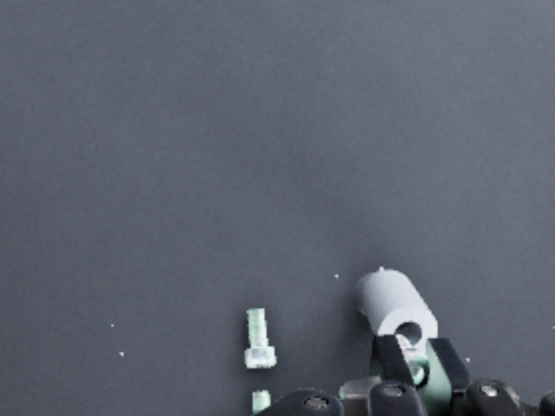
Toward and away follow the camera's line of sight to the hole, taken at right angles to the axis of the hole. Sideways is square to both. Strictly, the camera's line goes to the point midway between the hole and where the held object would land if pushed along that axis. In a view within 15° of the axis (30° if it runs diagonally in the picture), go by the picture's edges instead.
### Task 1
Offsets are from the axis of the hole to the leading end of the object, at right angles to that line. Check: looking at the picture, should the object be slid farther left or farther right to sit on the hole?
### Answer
Farther right
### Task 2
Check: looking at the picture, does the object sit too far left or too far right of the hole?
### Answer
Too far left
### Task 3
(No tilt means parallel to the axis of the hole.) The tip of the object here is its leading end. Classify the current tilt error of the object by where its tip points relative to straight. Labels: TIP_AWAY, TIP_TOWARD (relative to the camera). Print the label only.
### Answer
TIP_AWAY
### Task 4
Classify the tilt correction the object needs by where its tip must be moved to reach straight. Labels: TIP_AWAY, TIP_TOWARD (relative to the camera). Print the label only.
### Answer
TIP_TOWARD
